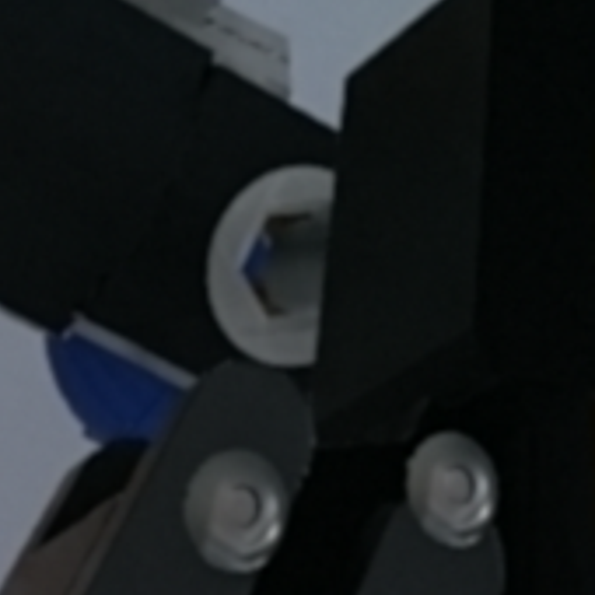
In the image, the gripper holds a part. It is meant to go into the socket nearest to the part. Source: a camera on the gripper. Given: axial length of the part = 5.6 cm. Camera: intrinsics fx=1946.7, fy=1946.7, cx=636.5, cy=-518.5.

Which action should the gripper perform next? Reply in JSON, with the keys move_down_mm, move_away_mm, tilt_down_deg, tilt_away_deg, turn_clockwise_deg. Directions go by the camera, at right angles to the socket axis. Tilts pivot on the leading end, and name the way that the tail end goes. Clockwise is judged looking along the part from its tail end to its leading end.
{"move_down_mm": -0.6, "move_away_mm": 3.2, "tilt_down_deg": 5, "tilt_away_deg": -3, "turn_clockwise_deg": 0}
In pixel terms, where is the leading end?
(279, 270)
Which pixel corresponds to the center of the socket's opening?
(298, 264)
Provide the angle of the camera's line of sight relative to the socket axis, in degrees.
20
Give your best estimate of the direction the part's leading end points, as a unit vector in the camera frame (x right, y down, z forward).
[-0.54, 0.36, 0.76]
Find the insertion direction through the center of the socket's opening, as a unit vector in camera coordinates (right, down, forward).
[-0.49, 0.29, 0.82]
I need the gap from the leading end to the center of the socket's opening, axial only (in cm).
0.49
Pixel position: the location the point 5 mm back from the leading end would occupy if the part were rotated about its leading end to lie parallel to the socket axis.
(303, 273)
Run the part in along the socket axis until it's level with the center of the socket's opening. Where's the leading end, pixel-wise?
(257, 268)
